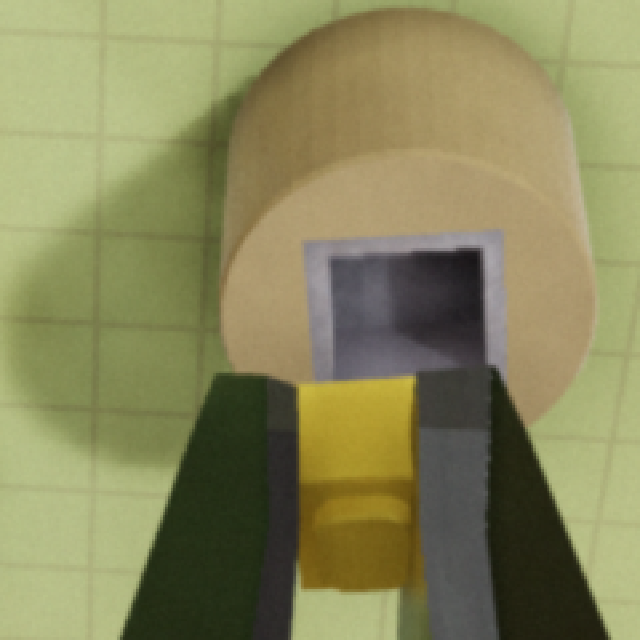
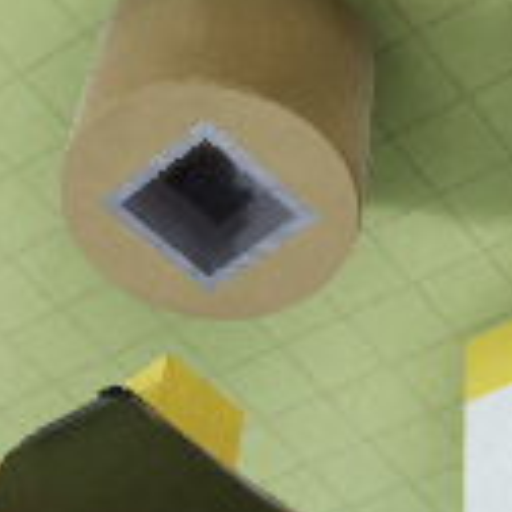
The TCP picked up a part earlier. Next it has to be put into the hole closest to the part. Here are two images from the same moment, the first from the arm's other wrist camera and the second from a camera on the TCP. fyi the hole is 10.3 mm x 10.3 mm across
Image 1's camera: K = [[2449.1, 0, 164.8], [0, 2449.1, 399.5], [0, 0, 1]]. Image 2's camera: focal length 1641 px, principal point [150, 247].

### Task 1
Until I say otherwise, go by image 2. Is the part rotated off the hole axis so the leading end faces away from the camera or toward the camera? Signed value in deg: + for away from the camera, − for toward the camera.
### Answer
-0.5
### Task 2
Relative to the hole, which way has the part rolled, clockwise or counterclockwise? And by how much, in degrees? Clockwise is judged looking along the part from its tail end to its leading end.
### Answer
counterclockwise, 1.3 degrees
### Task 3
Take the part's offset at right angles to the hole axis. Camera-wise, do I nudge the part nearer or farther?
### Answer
nearer
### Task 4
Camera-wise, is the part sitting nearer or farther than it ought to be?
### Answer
farther
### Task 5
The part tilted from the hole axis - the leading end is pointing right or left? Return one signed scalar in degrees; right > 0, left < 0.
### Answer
0.3
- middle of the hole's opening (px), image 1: [407, 318]
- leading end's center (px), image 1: [362, 434]
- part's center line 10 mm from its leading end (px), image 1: [364, 539]
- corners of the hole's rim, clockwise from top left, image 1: [323, 256], [484, 247], [488, 378], [333, 386]
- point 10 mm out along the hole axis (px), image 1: [411, 408]
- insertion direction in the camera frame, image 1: [0.05, -0.59, 0.81]
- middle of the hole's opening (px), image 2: [207, 210]
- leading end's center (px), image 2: [171, 405]
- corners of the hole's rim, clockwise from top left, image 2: [118, 204], [206, 138], [297, 216], [208, 277]
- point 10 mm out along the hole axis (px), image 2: [191, 292]
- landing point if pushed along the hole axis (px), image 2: [200, 253]
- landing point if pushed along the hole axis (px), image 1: [359, 272]
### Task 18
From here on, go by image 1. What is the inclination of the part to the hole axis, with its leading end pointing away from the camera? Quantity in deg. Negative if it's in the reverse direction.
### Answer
0.6
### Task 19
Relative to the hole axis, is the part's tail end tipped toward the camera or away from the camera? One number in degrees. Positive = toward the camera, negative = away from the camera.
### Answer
0.6
